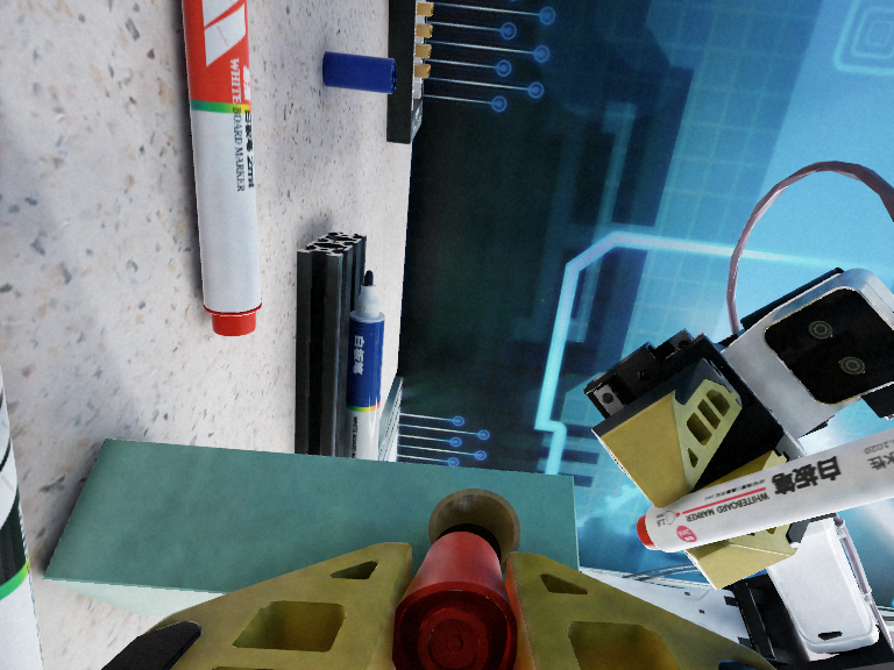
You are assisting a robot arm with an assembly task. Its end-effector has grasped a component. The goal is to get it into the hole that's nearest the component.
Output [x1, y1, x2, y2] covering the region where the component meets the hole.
[230, 300, 600, 670]
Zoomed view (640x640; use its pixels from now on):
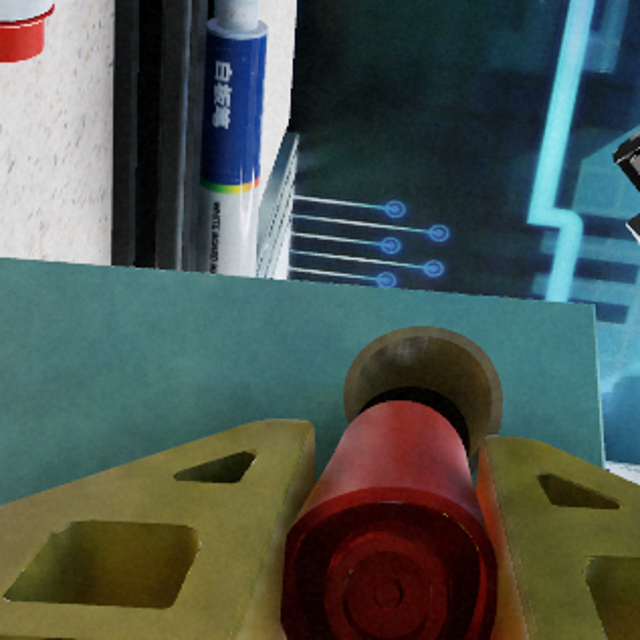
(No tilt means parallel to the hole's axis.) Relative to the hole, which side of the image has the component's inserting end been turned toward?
Right
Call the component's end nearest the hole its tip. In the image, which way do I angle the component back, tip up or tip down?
Tip down
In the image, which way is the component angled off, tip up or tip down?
Tip up
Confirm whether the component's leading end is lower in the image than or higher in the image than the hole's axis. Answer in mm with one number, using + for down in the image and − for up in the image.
8.9
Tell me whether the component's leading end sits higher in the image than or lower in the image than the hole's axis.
Lower
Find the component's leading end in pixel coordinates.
(401, 468)
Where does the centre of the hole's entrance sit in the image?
(424, 402)
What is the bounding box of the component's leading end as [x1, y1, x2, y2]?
[334, 399, 467, 539]
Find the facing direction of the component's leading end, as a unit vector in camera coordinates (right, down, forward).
[0.05, 0.15, 0.99]
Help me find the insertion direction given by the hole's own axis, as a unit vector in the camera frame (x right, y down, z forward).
[-0.04, 0.57, 0.82]
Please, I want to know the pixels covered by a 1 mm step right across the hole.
8.0
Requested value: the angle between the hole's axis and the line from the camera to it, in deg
16°
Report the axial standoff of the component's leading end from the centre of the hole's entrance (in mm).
5.1 mm
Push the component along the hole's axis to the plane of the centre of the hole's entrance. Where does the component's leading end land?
(398, 478)
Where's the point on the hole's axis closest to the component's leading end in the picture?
(427, 390)
